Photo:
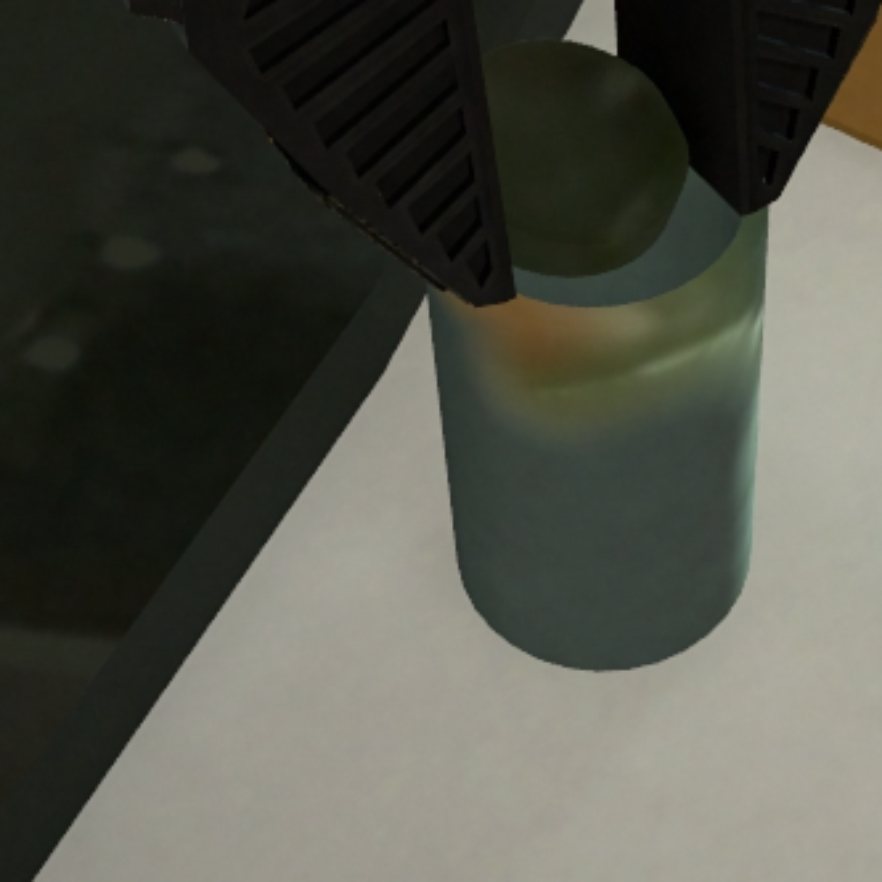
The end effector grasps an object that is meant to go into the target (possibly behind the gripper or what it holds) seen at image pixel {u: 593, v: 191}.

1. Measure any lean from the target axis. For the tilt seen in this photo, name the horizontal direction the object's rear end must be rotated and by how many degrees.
Left, 14°
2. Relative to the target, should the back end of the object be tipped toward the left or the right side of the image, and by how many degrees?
Toward the left side, 14 degrees
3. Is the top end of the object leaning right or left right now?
Right
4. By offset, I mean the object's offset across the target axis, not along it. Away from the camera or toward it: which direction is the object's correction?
Away from the camera.
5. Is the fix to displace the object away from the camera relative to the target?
Yes
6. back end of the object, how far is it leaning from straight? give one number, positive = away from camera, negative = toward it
-9°
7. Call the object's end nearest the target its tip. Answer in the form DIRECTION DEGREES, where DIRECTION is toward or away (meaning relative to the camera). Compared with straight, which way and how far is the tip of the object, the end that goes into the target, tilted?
away 9
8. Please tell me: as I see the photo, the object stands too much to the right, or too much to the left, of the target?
Too much to the left
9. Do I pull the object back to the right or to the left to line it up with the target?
right
